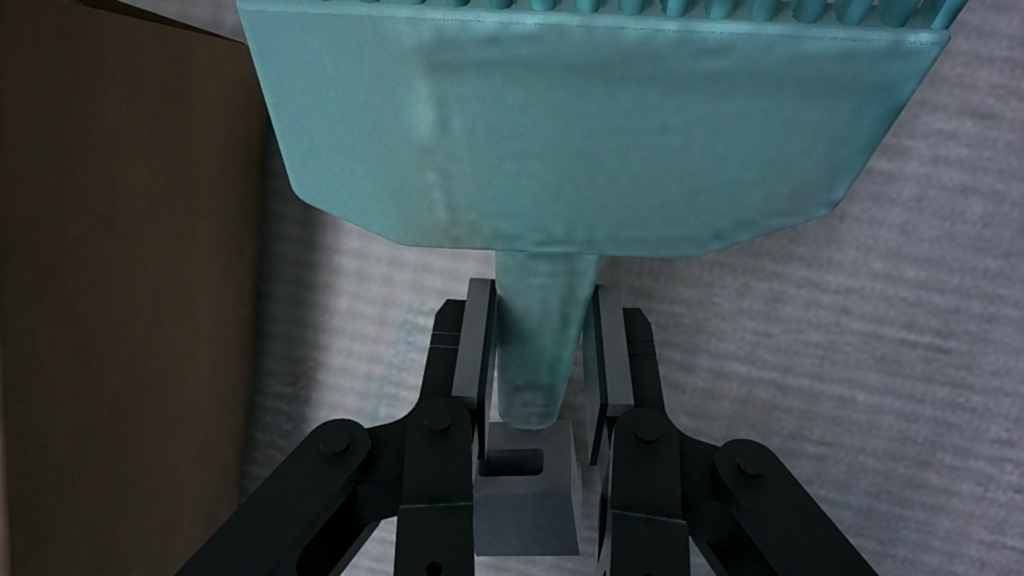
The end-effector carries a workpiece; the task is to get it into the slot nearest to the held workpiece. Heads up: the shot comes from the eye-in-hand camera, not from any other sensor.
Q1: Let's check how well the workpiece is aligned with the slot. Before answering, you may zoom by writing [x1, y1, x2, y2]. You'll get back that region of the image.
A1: [370, 200, 710, 540]
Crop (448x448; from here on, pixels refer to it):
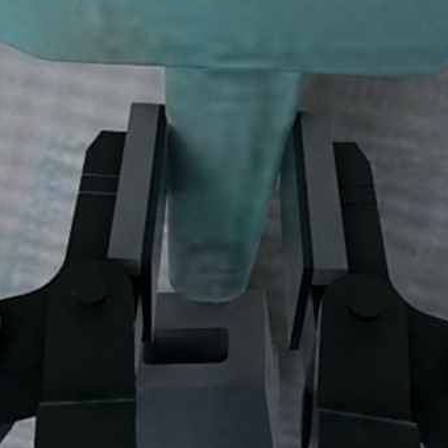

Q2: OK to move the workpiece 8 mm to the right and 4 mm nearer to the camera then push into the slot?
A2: No. That move goes the wrong way. Tilt the workpiece's back end 8.2° to the left and 13.5° further from the camera, pivoting on its leading end. Move the workpiece 8 mm to the left and 4 mm nearer to the camera. Then slide it straight in.
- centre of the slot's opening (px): (185, 345)
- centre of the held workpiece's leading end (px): (207, 287)
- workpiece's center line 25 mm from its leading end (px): (214, 229)
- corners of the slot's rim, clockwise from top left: (145, 329), (229, 327), (228, 362), (140, 364)
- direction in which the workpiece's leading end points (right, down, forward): [-0.04, 0.64, 0.77]
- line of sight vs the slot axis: 37.7°
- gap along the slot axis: 15 mm
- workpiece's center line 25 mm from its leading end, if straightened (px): (193, 210)
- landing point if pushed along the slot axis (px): (214, 327)
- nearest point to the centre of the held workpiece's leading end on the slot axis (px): (176, 305)
